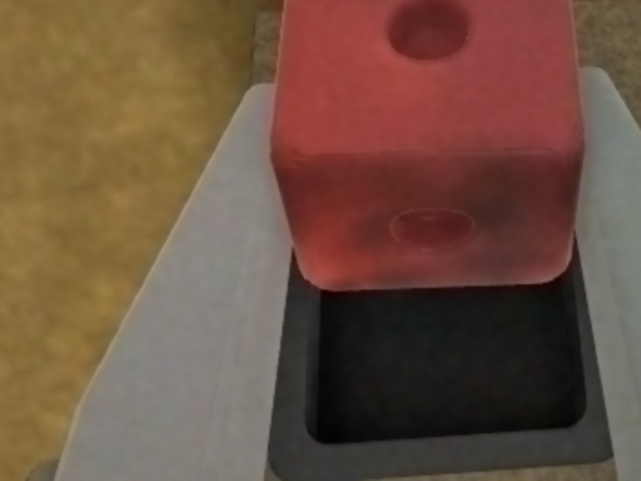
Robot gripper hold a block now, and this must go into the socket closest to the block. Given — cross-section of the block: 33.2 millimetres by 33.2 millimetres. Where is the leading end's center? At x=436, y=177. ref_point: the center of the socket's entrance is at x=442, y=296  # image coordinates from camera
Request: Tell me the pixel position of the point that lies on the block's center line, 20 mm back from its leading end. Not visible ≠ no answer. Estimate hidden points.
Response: x=431, y=91
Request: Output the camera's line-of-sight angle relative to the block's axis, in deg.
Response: 30.2
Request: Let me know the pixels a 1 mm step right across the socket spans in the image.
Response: 7.2
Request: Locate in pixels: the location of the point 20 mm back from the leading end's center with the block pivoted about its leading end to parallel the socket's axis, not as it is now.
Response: x=434, y=103
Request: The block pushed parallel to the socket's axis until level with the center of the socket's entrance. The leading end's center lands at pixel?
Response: x=438, y=225
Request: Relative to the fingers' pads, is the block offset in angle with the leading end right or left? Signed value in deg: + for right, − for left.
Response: -0.1
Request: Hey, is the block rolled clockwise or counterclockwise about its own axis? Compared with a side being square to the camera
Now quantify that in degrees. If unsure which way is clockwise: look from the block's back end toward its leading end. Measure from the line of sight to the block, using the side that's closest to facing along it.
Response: 2.7 deg clockwise
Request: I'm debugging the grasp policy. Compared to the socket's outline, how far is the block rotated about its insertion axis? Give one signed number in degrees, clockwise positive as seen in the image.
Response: 1.7°
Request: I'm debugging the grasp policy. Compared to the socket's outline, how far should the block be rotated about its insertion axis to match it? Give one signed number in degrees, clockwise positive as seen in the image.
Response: -1.7°
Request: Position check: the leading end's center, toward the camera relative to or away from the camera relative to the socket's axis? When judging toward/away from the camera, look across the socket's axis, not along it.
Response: away
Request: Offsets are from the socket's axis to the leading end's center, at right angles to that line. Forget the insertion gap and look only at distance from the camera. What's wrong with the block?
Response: Too far from the camera.
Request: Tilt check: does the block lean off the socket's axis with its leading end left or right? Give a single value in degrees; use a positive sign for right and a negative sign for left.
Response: 0.8
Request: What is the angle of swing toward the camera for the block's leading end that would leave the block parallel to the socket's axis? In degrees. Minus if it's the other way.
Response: -4.7
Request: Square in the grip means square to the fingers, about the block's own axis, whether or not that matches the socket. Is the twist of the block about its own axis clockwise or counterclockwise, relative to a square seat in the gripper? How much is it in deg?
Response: 1.6 deg clockwise
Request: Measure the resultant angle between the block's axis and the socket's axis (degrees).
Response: 4.8
